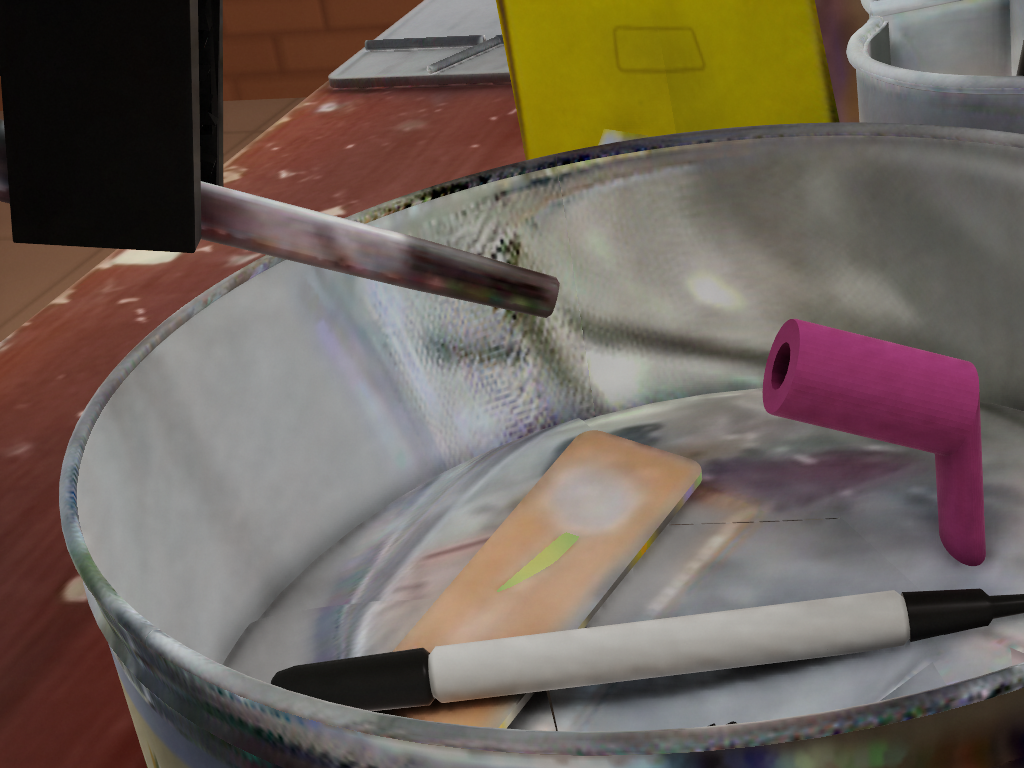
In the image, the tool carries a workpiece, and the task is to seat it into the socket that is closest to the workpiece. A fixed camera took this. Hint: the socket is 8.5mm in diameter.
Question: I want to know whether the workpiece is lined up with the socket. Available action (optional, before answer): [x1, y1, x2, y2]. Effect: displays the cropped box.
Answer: [320, 110, 830, 620]
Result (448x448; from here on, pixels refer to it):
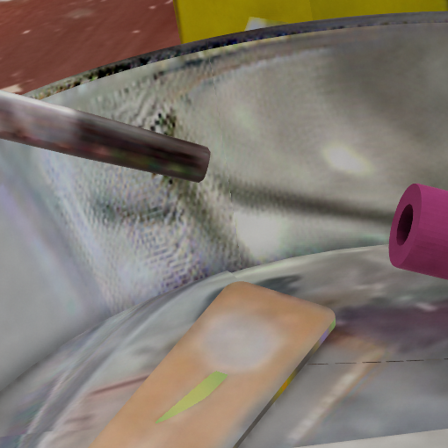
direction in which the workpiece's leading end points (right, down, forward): [0.97, 0.23, 0.11]
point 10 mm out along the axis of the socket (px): (356, 213)
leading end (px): (206, 165)
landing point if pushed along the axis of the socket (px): (404, 213)

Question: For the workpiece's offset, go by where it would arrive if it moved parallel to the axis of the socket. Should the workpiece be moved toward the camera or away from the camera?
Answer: toward the camera

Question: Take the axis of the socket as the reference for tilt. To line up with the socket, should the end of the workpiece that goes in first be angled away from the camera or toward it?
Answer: away
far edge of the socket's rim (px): (398, 223)
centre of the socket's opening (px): (404, 225)
